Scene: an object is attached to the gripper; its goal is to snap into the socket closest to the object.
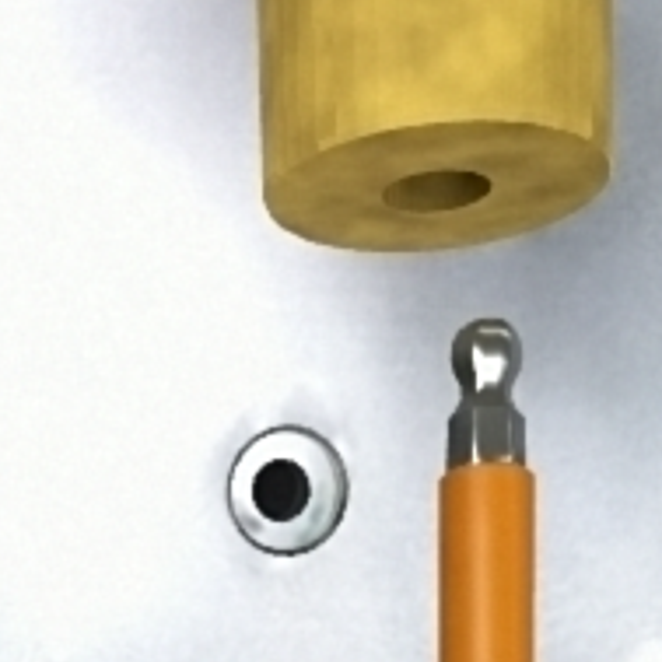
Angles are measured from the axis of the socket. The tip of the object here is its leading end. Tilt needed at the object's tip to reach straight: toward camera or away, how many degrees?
Toward, 3°

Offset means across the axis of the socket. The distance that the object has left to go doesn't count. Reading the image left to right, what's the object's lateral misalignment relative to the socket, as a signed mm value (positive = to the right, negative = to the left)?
+3.8 mm

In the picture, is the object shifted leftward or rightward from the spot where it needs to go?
It's shifted rightward.

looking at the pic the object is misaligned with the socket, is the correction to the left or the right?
to the left
